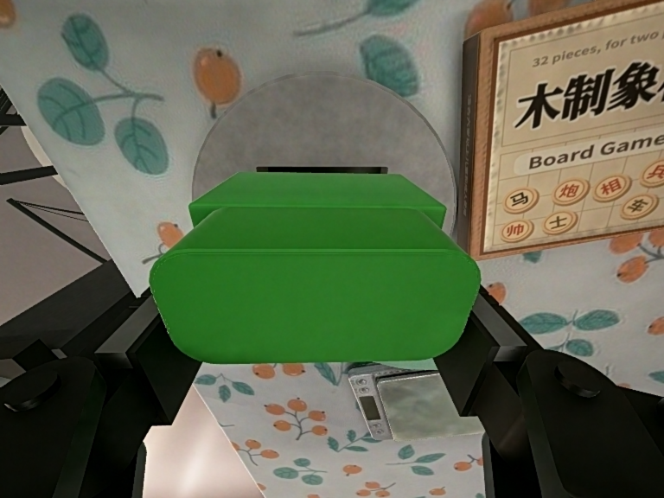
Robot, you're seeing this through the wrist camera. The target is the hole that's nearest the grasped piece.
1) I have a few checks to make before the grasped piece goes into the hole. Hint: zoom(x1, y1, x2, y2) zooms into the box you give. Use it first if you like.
zoom(100, 60, 510, 470)
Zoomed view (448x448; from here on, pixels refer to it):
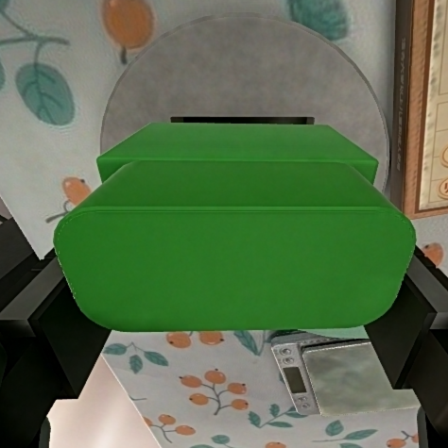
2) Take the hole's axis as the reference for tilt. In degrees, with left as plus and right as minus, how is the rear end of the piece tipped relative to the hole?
-4°
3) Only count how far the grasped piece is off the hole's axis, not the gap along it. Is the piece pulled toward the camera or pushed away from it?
pulled
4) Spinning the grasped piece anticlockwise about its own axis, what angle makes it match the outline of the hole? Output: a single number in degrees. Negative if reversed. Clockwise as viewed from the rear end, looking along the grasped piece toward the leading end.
1
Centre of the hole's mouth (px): (243, 184)
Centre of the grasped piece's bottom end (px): (240, 204)
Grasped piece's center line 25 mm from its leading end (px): (240, 241)
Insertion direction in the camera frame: [0.03, -0.46, 0.89]
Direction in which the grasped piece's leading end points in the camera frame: [-0.04, -0.47, 0.88]
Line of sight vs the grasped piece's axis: 28°
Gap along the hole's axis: 29.6 mm
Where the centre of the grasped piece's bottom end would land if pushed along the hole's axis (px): (245, 177)
